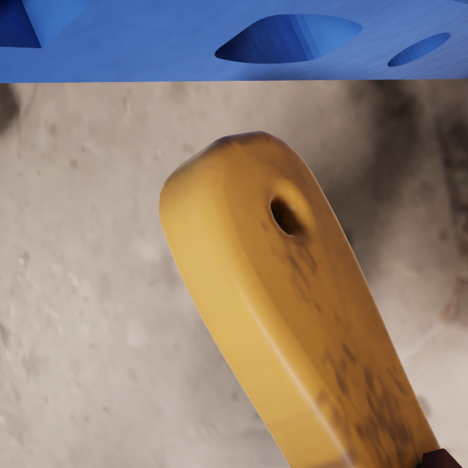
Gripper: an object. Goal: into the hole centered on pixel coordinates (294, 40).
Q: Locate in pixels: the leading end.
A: [217, 148]
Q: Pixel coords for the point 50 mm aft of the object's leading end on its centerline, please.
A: [338, 394]
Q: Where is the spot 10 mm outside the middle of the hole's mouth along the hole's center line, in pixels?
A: [315, 87]
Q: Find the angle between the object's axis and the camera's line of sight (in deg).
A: 78°
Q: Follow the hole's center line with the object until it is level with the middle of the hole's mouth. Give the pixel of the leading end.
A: [186, 77]
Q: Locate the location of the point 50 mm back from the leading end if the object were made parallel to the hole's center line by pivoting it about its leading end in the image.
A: [327, 399]
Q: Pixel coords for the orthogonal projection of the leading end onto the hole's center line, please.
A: [324, 107]
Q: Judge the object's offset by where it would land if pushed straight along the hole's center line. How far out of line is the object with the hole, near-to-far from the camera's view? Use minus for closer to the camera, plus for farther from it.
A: -5.9 mm
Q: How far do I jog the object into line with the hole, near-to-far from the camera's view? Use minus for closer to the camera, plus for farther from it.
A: +5.9 mm
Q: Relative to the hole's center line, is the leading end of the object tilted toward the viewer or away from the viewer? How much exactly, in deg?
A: 0°
